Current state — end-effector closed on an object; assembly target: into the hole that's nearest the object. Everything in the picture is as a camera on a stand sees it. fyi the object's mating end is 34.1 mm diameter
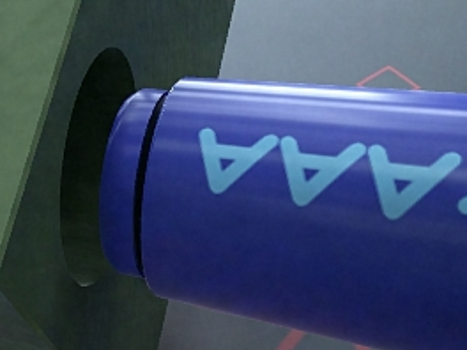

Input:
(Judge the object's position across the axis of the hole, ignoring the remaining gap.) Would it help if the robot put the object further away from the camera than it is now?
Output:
No
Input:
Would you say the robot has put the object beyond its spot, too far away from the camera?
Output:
Yes
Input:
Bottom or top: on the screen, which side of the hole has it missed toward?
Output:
bottom
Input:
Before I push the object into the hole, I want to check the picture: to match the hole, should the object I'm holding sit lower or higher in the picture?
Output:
higher
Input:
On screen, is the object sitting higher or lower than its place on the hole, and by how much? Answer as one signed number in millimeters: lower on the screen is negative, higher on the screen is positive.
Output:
-1.5 mm
